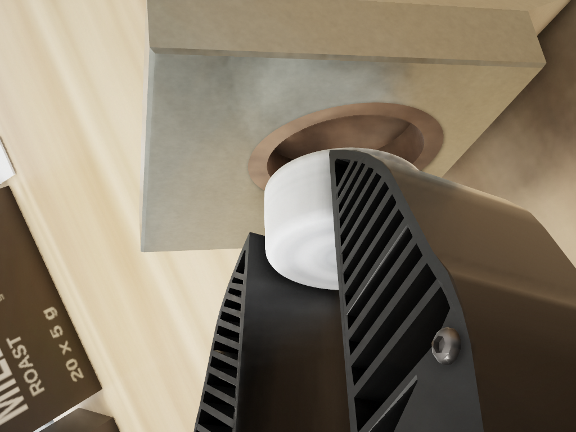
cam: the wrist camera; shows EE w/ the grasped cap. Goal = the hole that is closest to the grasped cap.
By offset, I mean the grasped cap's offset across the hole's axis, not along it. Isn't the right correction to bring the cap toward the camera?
No

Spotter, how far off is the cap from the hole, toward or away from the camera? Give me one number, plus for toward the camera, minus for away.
+2.4 mm

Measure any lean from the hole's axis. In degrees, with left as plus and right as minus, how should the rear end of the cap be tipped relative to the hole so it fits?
-6.6°

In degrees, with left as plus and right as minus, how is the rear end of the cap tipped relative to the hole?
+6.6°

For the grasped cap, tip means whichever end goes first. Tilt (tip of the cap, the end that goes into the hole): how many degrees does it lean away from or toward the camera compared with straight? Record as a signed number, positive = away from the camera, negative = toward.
9.0°

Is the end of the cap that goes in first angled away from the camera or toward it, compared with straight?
away

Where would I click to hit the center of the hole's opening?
[345, 158]

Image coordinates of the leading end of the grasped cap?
[345, 196]

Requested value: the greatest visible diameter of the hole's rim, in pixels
160 px

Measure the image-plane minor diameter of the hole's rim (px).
74 px

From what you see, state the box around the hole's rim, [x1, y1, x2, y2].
[267, 114, 423, 193]

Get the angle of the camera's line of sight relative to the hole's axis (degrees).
62.5 deg

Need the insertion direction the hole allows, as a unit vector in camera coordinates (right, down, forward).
[-0.13, -0.91, 0.40]

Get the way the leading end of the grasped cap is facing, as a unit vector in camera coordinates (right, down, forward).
[0.01, -0.86, 0.52]
